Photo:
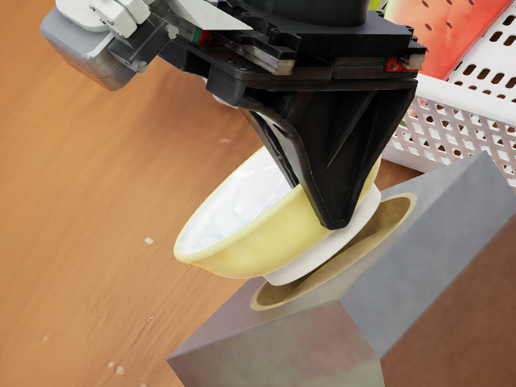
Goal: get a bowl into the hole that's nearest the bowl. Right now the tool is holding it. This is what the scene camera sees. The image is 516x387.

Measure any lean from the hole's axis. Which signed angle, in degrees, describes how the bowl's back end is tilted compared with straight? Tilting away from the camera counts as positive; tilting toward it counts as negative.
-3°
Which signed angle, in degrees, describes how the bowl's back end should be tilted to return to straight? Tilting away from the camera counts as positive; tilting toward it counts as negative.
+3°
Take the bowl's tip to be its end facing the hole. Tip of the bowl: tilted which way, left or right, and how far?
6° to the right
